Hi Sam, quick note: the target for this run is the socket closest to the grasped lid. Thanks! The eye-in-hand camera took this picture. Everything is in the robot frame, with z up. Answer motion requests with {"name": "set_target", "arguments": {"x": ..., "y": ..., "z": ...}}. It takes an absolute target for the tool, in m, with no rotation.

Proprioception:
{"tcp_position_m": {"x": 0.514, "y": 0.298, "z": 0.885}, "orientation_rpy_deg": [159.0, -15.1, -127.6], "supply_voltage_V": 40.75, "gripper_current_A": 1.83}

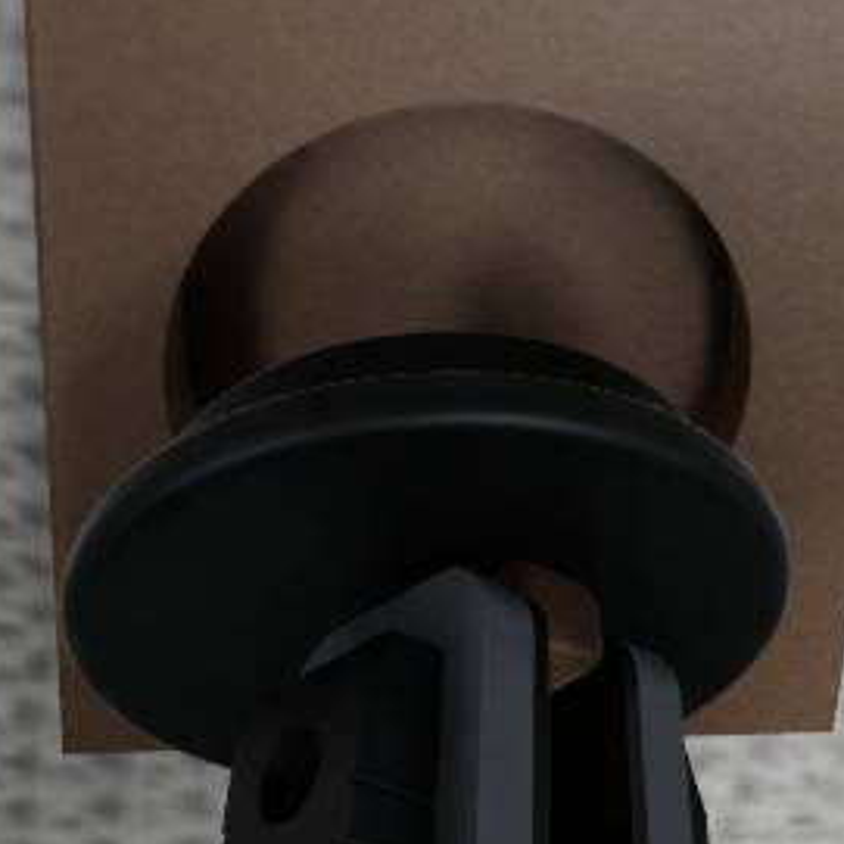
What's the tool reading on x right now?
0.514

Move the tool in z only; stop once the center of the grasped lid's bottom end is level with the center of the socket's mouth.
{"name": "set_target", "arguments": {"x": 0.514, "y": 0.298, "z": 0.862}}
